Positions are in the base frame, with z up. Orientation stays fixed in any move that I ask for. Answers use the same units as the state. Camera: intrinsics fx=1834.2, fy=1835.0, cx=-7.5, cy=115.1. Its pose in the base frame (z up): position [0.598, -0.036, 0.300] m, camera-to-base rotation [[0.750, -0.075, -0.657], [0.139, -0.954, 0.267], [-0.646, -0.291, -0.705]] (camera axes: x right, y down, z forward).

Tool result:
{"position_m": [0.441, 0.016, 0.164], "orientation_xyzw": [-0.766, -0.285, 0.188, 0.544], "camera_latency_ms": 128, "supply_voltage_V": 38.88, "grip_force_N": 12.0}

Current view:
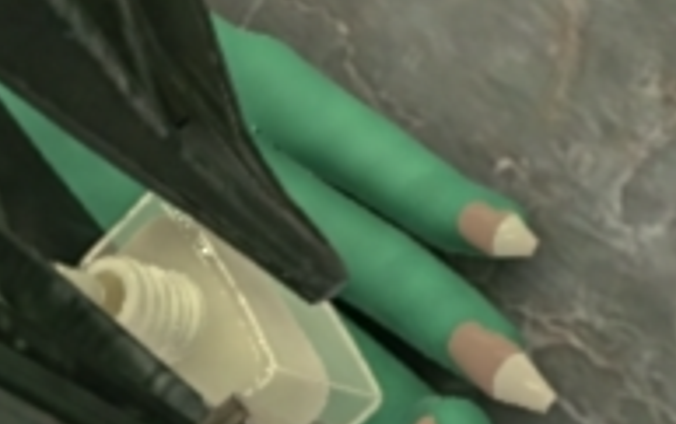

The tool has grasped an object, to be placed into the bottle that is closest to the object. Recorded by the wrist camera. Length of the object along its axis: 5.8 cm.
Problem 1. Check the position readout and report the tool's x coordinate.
0.441
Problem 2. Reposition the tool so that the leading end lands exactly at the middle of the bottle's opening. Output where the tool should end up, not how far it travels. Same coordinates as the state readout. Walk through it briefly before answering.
Now at [0.441, 0.016, 0.164]
Move by [0.000, 0.000, -0.001]
x: 0.441 + 0.000 = 0.441
y: 0.016 + 0.000 = 0.016
z: 0.164 - 0.001 = 0.163
So: [0.441, 0.016, 0.163]
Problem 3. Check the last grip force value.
12.0 N
